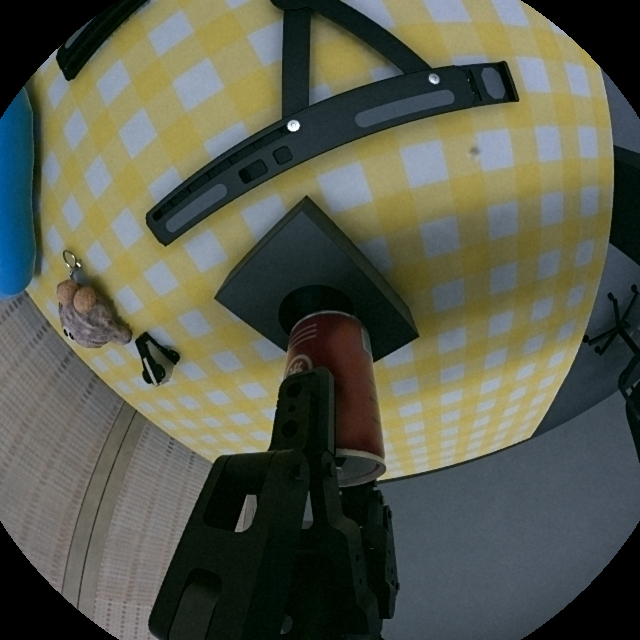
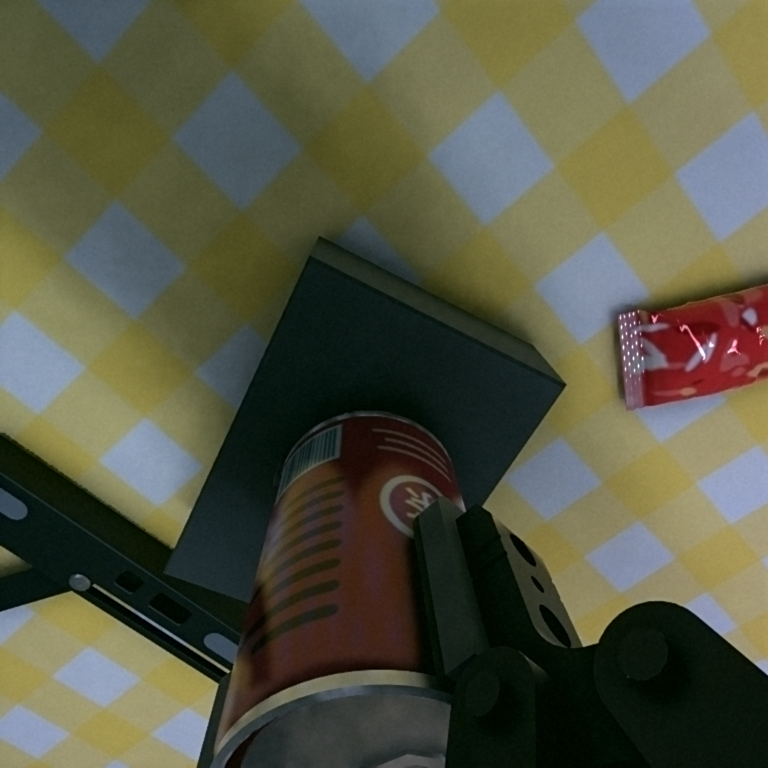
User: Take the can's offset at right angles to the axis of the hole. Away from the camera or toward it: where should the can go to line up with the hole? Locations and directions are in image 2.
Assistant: Away from it
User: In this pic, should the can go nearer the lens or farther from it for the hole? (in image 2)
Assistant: Farther
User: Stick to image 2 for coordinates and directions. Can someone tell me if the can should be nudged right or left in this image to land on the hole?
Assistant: It should be nudged left.
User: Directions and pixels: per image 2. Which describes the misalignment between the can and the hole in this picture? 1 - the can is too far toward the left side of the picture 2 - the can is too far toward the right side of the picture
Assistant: 2
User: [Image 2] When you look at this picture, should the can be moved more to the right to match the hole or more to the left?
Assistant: left
